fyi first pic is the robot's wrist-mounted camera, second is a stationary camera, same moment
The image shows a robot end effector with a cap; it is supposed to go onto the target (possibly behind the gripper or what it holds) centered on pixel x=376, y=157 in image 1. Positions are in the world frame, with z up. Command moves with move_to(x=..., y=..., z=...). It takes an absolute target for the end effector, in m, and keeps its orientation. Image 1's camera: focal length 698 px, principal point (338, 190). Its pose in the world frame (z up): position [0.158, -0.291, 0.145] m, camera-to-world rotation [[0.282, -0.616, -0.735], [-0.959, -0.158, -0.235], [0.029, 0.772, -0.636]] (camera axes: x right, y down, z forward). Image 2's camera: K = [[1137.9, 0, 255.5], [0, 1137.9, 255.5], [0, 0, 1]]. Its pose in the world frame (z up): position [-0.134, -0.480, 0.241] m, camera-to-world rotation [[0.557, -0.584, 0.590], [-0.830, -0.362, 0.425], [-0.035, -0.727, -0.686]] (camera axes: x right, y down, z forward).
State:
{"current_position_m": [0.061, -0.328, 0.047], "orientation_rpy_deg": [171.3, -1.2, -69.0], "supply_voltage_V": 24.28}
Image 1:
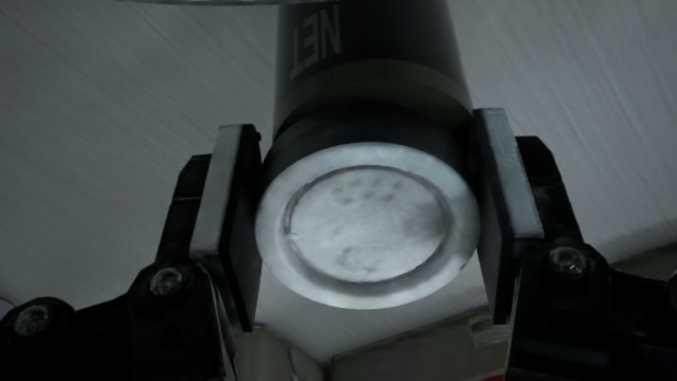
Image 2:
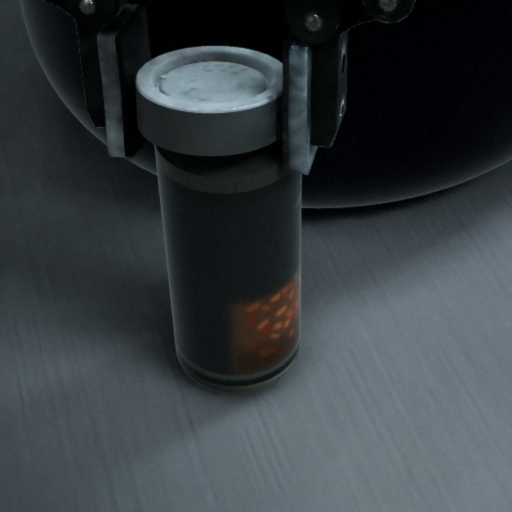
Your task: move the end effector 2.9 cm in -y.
move_to(x=0.061, y=-0.357, z=0.047)

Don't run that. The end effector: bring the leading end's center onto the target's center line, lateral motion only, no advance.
move_to(x=0.065, y=-0.329, z=0.047)
